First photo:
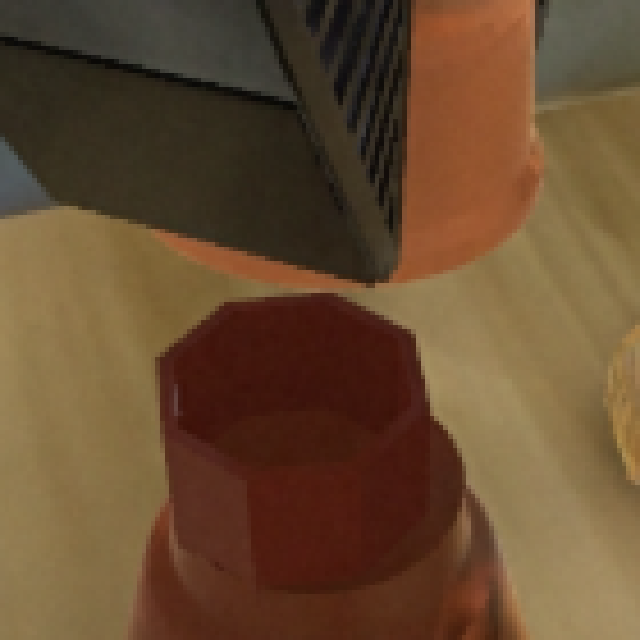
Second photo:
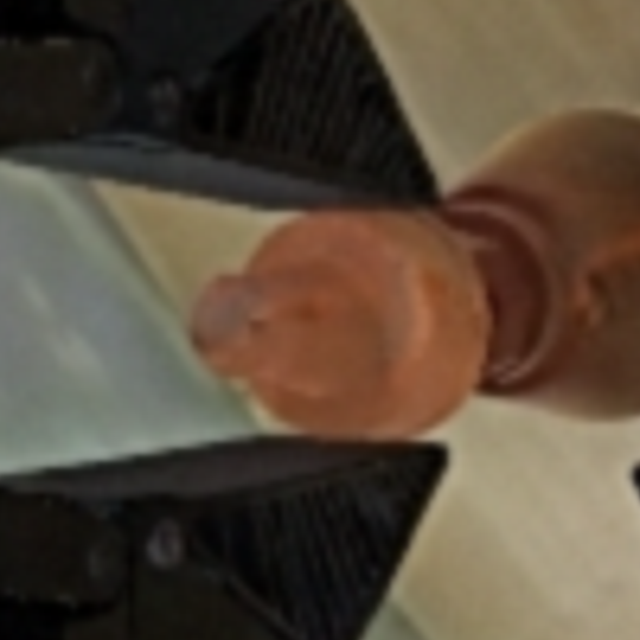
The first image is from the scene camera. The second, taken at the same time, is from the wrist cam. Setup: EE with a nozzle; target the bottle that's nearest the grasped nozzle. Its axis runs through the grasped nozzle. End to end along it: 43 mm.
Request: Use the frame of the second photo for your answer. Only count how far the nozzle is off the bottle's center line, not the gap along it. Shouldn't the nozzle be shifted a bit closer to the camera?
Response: No
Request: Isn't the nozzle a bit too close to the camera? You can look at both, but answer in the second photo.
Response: Yes
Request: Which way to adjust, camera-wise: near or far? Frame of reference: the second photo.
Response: Far.
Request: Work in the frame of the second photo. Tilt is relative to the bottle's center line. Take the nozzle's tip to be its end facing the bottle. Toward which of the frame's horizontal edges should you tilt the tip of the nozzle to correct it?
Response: Toward the top edge
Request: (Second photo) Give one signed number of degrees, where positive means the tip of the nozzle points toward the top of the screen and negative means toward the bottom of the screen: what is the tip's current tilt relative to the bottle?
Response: -6
